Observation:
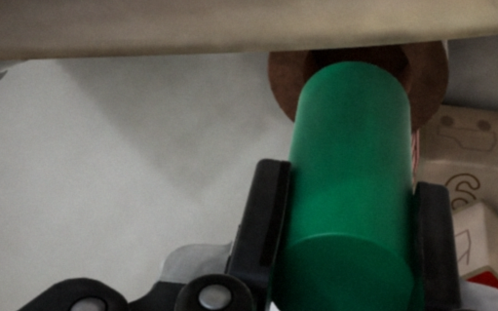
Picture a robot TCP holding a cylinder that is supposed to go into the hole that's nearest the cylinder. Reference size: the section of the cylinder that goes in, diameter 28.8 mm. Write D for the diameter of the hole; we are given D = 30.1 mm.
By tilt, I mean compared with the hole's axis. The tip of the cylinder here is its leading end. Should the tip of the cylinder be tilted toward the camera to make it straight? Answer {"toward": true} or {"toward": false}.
{"toward": true}
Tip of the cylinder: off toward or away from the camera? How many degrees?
Away, 1.8°
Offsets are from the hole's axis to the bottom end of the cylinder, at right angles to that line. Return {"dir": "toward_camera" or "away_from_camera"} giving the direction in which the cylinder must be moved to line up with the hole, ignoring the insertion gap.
{"dir": "away_from_camera"}
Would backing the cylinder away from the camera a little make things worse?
No
